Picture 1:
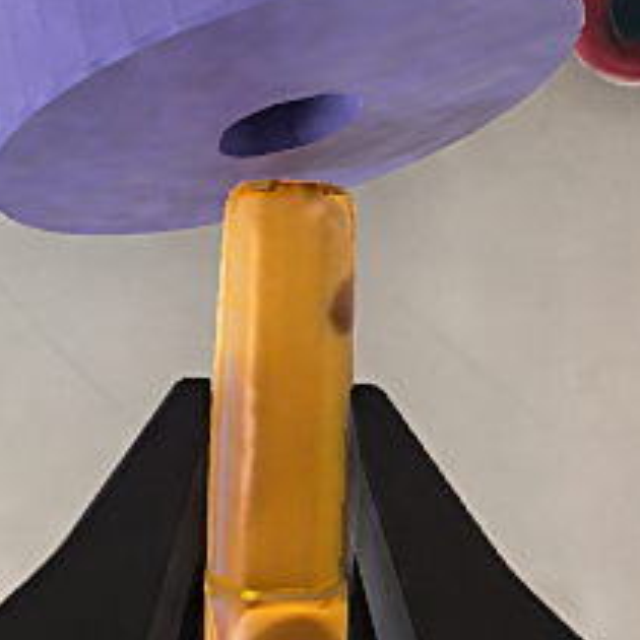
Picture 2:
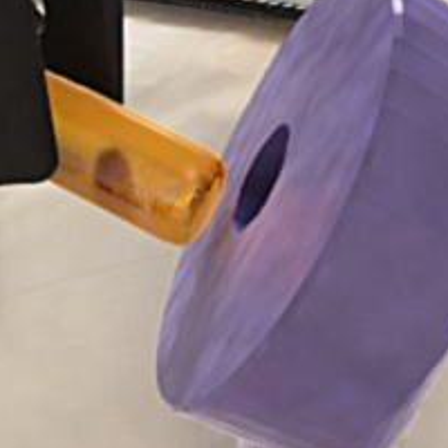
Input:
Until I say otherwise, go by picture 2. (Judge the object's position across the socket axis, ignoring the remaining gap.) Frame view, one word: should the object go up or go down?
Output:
up
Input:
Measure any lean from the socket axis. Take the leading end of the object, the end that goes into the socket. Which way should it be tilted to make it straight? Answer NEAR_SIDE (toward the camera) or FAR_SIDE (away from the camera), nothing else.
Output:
FAR_SIDE
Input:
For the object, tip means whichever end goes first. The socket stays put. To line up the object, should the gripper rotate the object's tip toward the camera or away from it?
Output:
Rotate the tip 23° away from the camera.
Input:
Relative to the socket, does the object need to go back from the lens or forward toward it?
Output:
Forward toward the lens, 6.2 mm.
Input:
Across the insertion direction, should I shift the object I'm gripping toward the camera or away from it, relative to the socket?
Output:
I should shift it toward the camera.
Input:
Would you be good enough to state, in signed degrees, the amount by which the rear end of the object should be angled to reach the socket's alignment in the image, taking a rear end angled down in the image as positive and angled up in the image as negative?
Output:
+2°
